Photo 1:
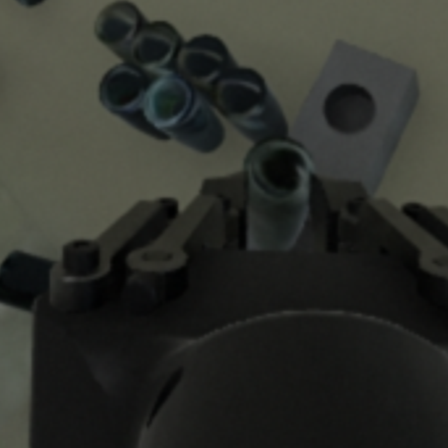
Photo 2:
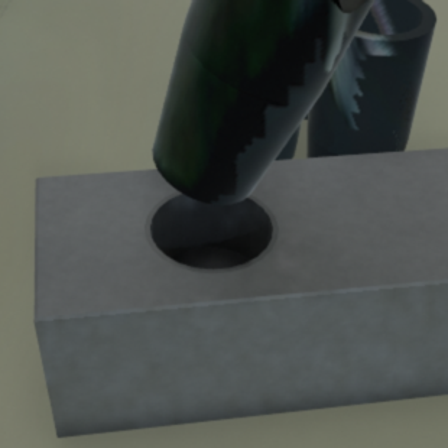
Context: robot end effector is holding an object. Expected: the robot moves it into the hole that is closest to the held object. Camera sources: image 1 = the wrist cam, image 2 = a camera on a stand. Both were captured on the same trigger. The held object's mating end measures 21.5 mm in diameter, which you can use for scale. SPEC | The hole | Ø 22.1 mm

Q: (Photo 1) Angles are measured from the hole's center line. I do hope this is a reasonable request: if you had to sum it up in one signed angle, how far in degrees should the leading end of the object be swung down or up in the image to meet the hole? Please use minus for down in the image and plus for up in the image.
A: +11°
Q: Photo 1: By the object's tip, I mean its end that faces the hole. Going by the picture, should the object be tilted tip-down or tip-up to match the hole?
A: tip-up
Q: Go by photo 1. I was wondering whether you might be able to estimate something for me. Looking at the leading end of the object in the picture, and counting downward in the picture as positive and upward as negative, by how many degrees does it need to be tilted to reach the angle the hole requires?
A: -11°
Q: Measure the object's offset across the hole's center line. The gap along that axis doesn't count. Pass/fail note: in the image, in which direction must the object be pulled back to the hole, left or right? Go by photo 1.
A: Right
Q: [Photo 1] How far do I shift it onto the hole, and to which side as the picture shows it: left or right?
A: 1.9 mm to the right
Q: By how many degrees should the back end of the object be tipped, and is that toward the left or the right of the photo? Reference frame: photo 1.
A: 16°, toward the left.
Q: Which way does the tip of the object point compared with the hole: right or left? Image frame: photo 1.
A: Left
